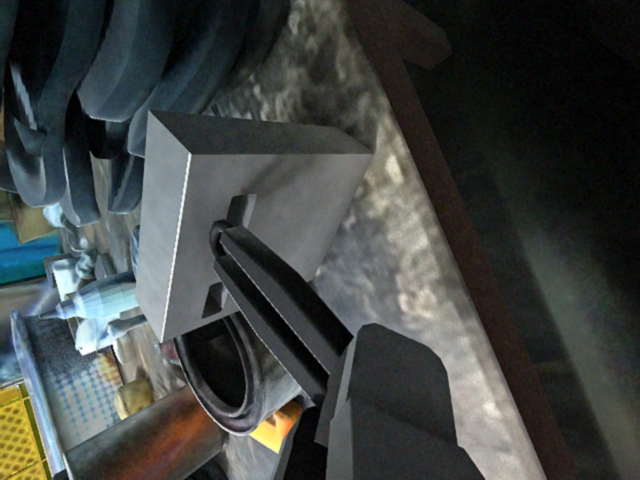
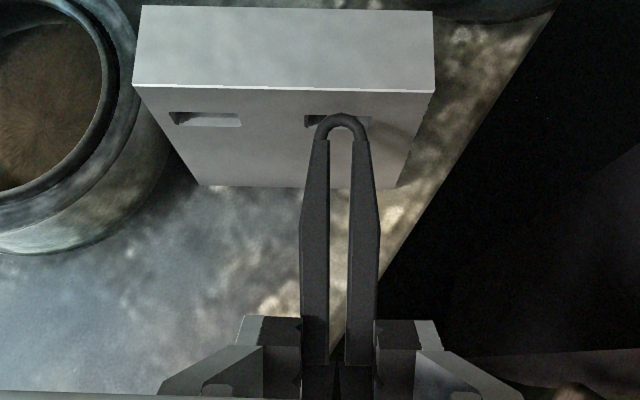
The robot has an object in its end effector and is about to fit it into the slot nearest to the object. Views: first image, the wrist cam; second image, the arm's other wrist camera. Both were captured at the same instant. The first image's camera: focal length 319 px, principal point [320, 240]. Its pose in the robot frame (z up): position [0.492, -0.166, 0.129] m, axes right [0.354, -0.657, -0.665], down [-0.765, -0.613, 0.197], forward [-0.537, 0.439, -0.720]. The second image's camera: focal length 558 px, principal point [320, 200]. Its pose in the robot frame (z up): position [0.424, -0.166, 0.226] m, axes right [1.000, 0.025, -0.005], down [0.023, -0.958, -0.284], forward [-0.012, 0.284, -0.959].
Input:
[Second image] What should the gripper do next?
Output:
Move the object 0.8 mm to the left and 11.4 mm away from the viewer. Then guide it straight in.
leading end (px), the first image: [211, 228]
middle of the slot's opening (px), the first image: [238, 220]
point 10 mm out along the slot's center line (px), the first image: [254, 237]
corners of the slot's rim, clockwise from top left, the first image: [231, 196], [257, 193], [243, 240], [219, 246]
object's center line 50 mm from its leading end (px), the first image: [313, 347]
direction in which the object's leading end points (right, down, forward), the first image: [-0.66, -0.61, 0.44]
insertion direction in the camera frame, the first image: [-0.66, -0.61, 0.44]
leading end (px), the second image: [341, 113]
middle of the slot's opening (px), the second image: [338, 122]
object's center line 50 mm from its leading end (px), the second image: [338, 286]
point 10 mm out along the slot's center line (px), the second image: [337, 152]
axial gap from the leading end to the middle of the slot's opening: 2.2 mm
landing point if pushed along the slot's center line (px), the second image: [341, 106]
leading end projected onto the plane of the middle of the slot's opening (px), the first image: [208, 224]
